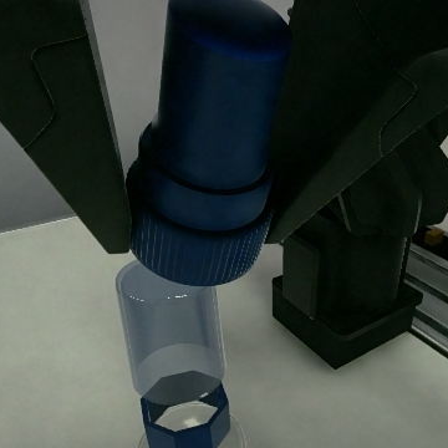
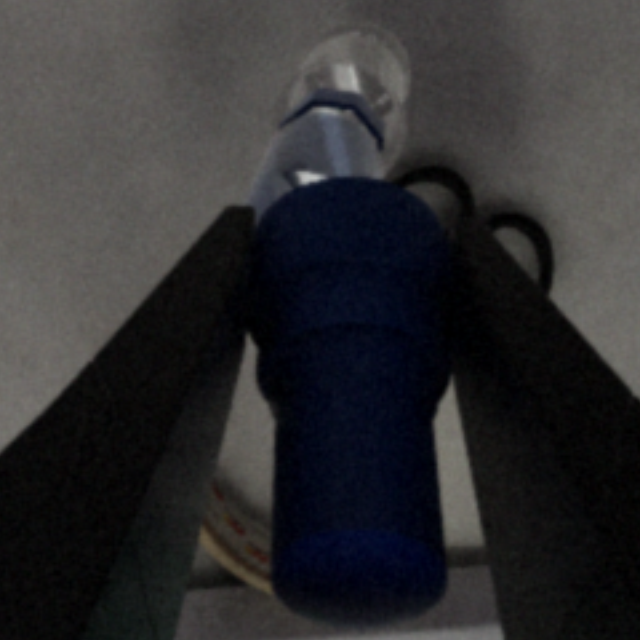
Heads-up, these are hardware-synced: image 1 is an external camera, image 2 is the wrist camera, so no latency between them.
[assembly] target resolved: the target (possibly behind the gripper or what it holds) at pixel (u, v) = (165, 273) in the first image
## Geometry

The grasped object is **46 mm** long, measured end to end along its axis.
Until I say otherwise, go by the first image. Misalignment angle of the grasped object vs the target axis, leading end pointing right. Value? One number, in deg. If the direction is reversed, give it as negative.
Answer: -10

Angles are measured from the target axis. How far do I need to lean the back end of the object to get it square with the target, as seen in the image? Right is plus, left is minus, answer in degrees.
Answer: -10°

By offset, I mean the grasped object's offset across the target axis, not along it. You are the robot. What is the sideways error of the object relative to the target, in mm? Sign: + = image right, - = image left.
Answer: +7 mm

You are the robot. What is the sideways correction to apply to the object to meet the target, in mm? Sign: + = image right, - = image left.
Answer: -7 mm

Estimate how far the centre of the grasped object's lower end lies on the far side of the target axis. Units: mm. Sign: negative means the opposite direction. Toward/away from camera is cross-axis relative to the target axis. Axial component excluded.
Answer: 2

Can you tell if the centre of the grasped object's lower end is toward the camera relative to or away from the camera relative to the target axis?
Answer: away

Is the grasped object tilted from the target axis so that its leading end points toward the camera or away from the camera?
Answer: away

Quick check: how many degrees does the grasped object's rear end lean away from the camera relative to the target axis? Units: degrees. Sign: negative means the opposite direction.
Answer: -21
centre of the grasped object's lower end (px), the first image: (196, 235)
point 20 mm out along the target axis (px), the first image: (151, 183)
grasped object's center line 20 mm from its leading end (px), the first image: (209, 159)
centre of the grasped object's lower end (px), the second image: (349, 247)
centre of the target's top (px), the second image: (303, 230)
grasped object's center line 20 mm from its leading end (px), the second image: (352, 368)
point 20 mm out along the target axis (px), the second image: (283, 291)
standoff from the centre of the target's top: 7 mm
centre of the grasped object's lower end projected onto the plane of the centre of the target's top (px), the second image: (352, 227)
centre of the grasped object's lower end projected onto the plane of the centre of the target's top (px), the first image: (199, 264)

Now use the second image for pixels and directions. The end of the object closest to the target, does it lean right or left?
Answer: It leans left.

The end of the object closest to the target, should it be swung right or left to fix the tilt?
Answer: It should be swung right.
